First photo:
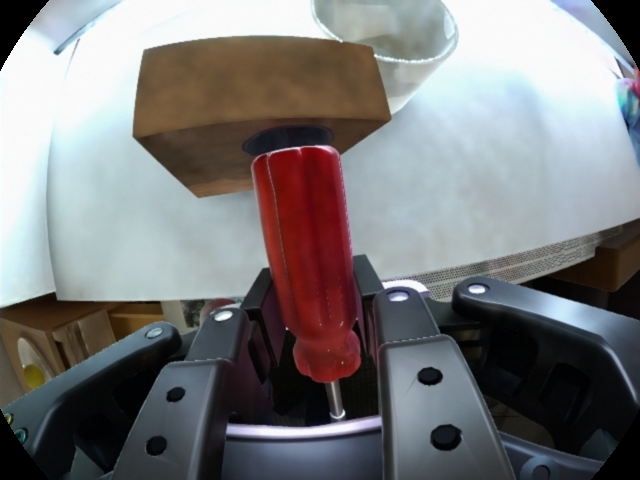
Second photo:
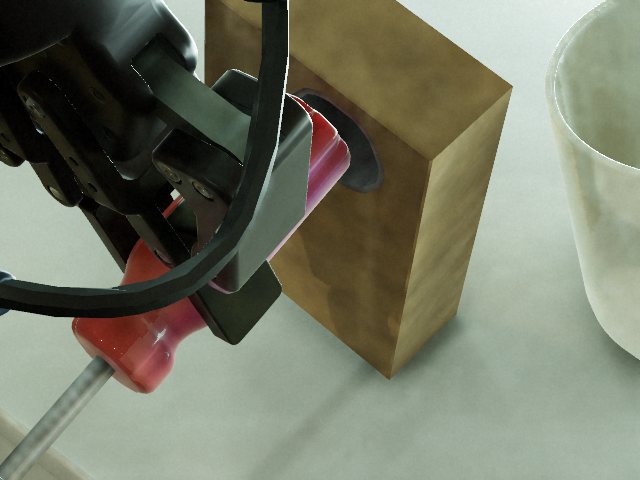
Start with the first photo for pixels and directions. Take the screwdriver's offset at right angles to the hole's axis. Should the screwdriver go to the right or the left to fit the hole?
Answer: It should go to the left.
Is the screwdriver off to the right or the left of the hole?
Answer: It's off to the right.
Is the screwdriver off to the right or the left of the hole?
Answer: It's off to the right.
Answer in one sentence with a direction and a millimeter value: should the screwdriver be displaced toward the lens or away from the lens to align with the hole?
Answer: It should be displaced 14 mm away from the lens.
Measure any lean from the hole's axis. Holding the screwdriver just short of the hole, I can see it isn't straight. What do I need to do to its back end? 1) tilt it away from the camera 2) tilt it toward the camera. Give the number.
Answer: 2
